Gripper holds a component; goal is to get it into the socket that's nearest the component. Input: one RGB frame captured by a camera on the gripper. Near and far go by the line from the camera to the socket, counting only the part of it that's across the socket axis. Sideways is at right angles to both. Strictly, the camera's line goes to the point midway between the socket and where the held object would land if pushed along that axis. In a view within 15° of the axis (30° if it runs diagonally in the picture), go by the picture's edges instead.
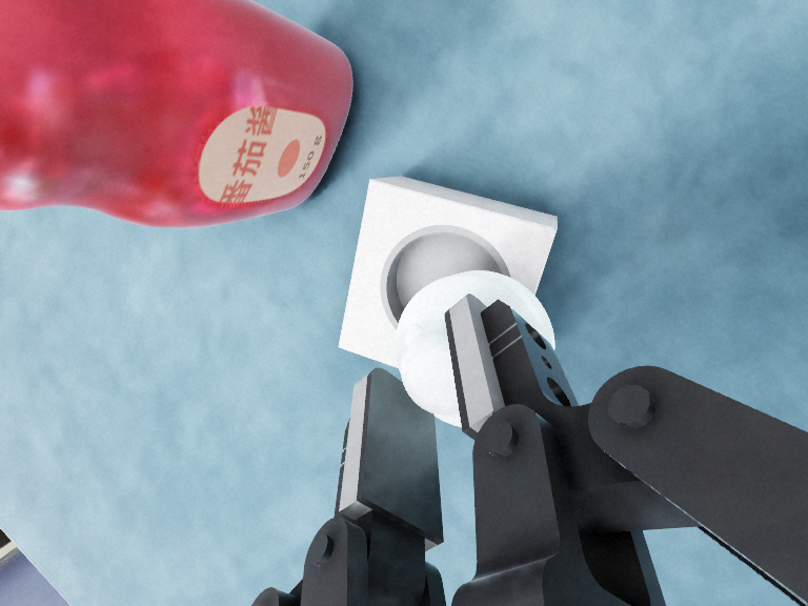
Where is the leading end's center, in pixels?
(480, 342)
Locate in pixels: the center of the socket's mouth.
(443, 292)
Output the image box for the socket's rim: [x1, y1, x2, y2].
[386, 232, 505, 349]
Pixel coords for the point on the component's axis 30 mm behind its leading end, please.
(445, 369)
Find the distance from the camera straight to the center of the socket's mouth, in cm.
17.0 cm
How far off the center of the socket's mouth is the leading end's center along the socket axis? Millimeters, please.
31 mm
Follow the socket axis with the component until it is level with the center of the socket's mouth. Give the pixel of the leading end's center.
(493, 311)
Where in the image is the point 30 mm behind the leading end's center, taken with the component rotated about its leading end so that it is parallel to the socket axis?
(461, 387)
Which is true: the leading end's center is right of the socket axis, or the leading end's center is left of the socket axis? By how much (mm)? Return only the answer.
Right, 18 mm
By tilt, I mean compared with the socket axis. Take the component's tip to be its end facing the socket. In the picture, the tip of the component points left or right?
right
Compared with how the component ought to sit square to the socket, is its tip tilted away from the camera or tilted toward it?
Away from the camera
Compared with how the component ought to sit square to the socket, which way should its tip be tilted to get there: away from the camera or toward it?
Toward it
